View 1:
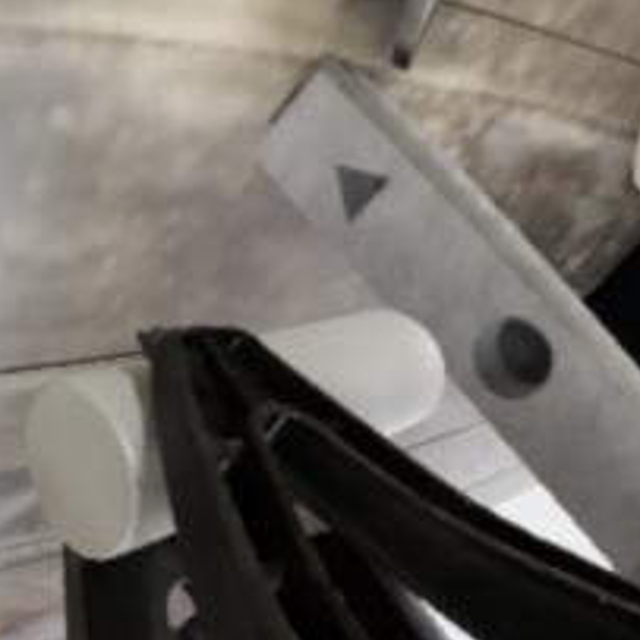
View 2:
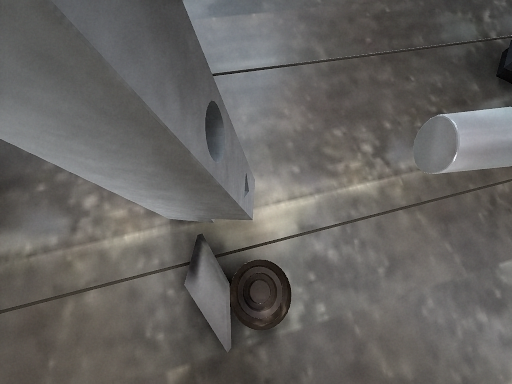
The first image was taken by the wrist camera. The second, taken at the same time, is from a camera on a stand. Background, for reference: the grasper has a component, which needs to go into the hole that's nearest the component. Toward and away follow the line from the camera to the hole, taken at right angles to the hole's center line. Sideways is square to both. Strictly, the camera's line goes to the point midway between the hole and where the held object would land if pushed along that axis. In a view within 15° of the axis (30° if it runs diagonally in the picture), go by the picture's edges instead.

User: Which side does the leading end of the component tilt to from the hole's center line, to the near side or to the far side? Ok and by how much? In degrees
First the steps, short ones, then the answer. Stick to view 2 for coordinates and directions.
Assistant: If it were straight, the component would be seen about 120° from end-on
It's seen about 125° from end-on
Its rear end leans 125 - 120 = 5° to the far side, so its leading end points to the near side
So: near side, 5°

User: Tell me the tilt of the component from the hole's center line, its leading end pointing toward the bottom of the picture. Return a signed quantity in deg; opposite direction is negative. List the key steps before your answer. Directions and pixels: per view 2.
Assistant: Leading end at (431, 146)
20 mm back along its center line: (495, 140)
If it were straight, that would be at (500, 145)
The difference has a component of 4.5 px toward the top of the picture
At about 3.22 px/mm, that's 4.5 / 3.22 = 1.4 mm
Its rear end leans asin(1.4 / 20) = 4° that way, so its leading end points toward the bottom of the picture
So: +4

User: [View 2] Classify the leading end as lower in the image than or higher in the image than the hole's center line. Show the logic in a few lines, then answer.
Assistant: Leading end at (431, 146), hole at (216, 133)
Gap along the axis ≈ 73.4 mm
Pushed straight in, it lands at (221, 149)
Its miss has a component of 15.5 px toward the bottom of the picture
Scale that way ≈ 2.77 px/mm
Offset = 15.5 / 2.77 = 5.6 mm
So: lower

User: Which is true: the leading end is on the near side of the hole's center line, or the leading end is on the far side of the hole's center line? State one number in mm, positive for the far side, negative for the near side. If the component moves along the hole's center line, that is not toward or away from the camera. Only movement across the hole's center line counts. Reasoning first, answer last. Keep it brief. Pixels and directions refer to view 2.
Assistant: View 2: leading end at (431, 146), hole at (216, 133)
View 1: leading end at (392, 367), hole at (511, 357)
Let g be the gap along the axis, d the offset away from view 2's camera, and s the offset downward in view 2
s ≈ 5.6 mm
In view 2 it looks 71.1 mm out along the axis: 0.95 g + 0.31 d - 0.01 s = 71.1
In view 1 it looks -7.2 mm across the axis (down is positive): -0.69 d - 0.72 s = -7.2
Solving: g = 73.4 mm, d = 4.6 mm
So: +4.6

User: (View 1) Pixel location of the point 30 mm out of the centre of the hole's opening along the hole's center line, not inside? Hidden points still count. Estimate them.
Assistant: (478, 373)

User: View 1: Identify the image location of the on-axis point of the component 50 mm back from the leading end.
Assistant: (187, 432)

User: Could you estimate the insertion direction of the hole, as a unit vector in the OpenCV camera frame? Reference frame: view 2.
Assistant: [-0.99, -0.01, 0.14]

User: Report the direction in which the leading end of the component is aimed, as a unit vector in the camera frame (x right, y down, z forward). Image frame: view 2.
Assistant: [-0.99, 0.07, 0.07]

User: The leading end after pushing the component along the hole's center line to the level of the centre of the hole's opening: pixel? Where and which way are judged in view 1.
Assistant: (501, 331)
